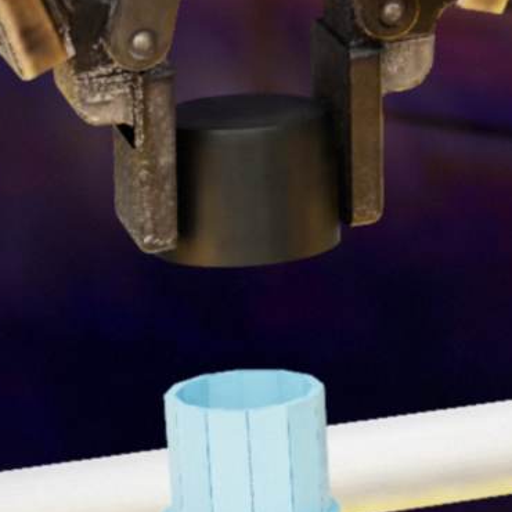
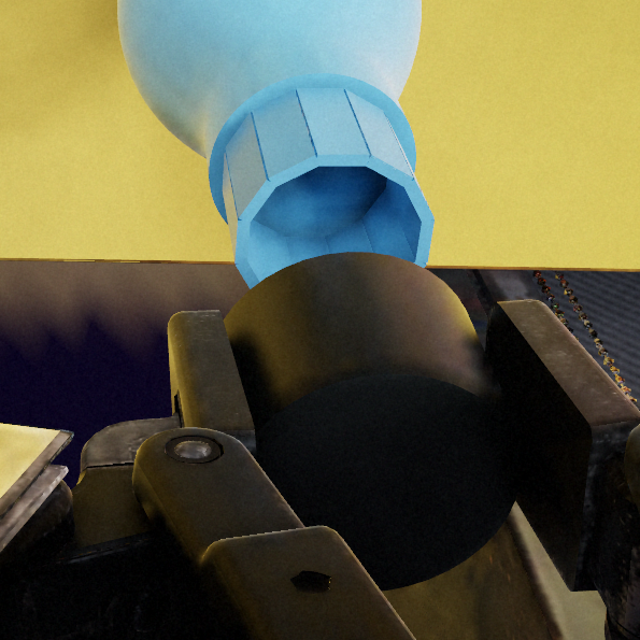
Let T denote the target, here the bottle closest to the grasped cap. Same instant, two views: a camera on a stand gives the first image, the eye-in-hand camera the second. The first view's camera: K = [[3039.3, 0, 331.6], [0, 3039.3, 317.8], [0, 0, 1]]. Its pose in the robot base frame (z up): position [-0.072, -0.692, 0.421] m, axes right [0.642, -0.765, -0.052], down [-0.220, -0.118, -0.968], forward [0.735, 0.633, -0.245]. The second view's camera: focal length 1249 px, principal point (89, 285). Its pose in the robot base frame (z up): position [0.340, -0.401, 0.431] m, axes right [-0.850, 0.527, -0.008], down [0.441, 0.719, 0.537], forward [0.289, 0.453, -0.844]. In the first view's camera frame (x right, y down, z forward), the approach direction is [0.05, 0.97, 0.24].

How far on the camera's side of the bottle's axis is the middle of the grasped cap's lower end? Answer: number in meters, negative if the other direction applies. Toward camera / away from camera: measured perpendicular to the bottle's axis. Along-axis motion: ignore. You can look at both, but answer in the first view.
-0.0038
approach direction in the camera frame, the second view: [0.01, -0.54, 0.84]
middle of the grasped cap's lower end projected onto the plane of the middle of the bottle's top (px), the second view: (311, 258)
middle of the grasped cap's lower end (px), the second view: (340, 364)
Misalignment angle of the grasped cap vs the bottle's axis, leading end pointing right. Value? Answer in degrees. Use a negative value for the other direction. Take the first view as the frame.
1
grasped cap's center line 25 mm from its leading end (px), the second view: (374, 482)
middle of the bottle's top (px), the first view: (244, 389)
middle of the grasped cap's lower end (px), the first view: (246, 244)
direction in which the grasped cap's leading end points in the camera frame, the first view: [0.06, 0.97, 0.25]
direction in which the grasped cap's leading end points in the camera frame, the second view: [0.00, -0.53, 0.85]
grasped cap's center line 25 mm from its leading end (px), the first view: (238, 121)
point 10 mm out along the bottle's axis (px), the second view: (344, 275)
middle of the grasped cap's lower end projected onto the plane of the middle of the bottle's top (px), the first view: (255, 384)
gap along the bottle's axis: 0.0288 m
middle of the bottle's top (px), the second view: (333, 242)
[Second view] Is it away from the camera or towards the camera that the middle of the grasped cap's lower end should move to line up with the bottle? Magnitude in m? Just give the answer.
towards, 0.0018 m
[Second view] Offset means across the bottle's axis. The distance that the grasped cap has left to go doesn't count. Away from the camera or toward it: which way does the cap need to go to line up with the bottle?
toward
